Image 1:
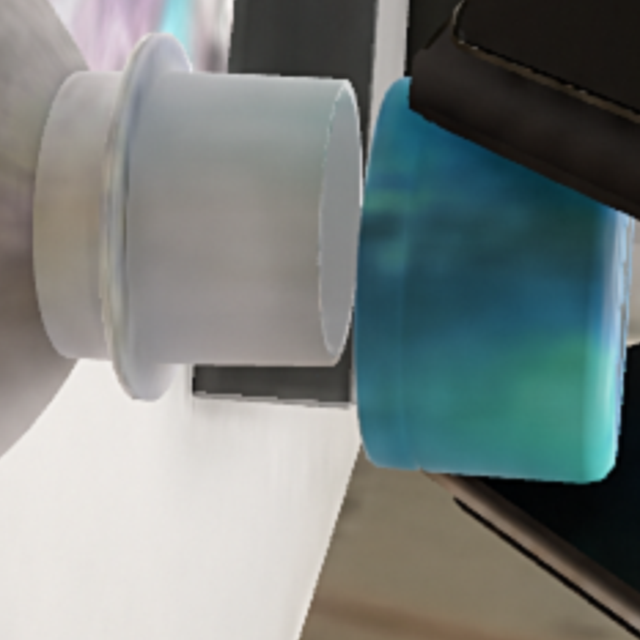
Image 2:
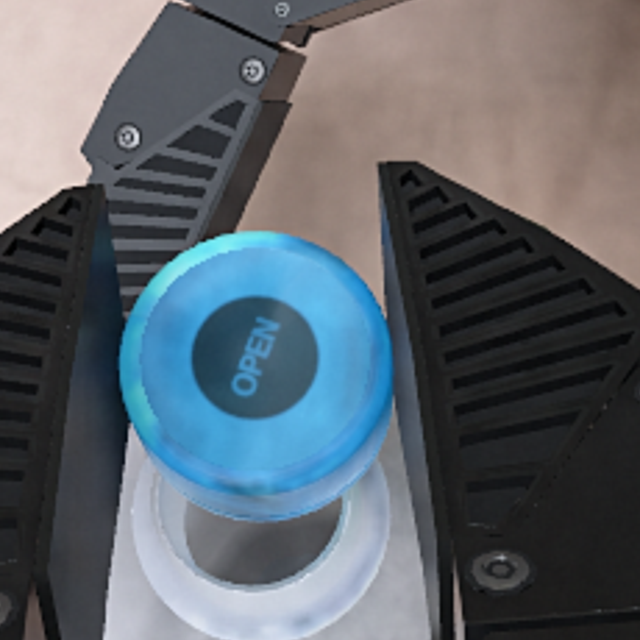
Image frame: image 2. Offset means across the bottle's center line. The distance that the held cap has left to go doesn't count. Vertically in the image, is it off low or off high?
High

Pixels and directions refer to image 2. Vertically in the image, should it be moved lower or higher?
Lower

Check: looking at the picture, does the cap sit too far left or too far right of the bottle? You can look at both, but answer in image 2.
Too far right

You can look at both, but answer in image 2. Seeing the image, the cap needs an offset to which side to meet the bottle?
The left
